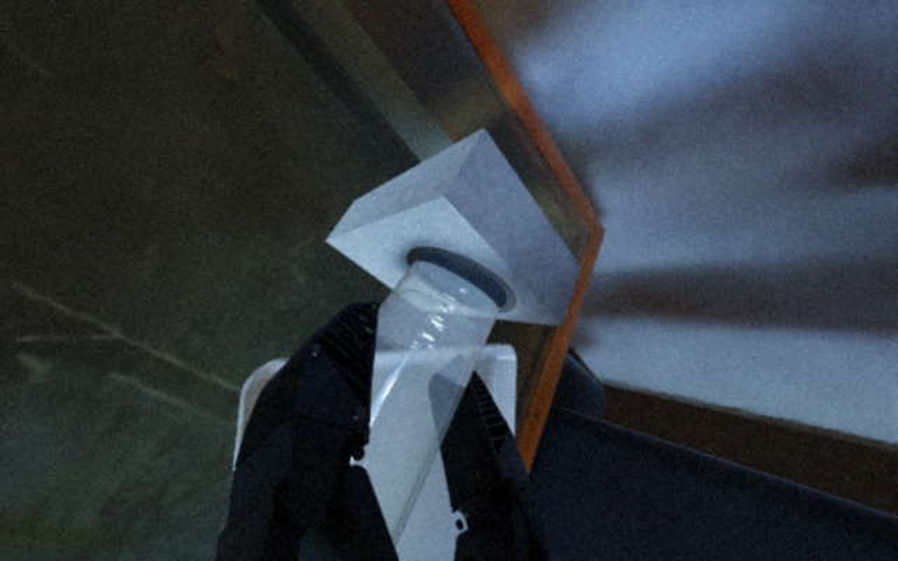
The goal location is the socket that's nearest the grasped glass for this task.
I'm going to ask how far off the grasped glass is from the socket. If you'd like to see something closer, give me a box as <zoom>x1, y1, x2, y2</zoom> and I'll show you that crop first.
<zoom>150, 71, 640, 561</zoom>
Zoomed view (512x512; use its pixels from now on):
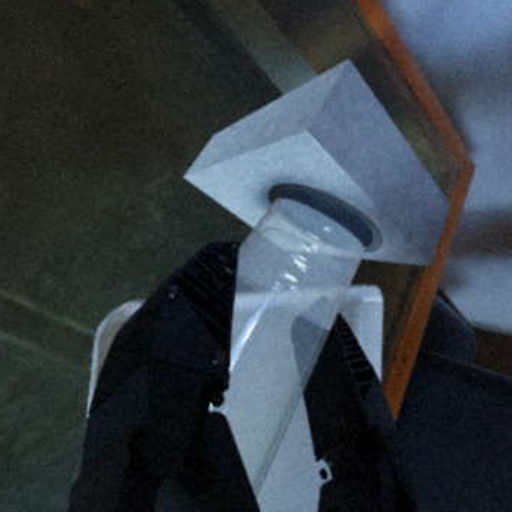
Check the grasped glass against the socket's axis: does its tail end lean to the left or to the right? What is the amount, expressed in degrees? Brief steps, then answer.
Leading end at [320, 225]
50 mm back along its center line: [264, 319]
If it were straight, that would be at [271, 324]
The difference has a component of 8.8 px to the left
At about 2.3 px/mm, that's 8.8 / 2.3 = 3.8 mm
Its tail end leans asin(3.8 / 50) = 4° that way, so its leading end points to the right
Final answer: left, 4°
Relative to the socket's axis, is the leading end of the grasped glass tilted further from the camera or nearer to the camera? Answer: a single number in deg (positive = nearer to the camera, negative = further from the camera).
9
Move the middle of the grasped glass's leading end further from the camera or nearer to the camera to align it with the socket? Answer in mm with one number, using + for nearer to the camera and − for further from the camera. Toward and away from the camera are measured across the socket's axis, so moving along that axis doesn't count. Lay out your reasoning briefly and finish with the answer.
Leading end at [320, 225], socket at [323, 221]
Gap along the axis ≈ 6.1 mm
Pushed straight in, it lands at [325, 214]
Its miss has a component of 7.4 px nearer to the camera
Scale that way ≈ 0.76 px/mm
Offset = 7.4 / 0.76 = 9.7 mm
Final answer: -9.7
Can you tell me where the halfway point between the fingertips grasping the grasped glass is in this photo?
[265, 279]
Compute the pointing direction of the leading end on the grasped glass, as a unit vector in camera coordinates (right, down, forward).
[0.50, -0.84, 0.22]
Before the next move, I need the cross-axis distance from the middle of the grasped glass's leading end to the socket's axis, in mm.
9.7 mm
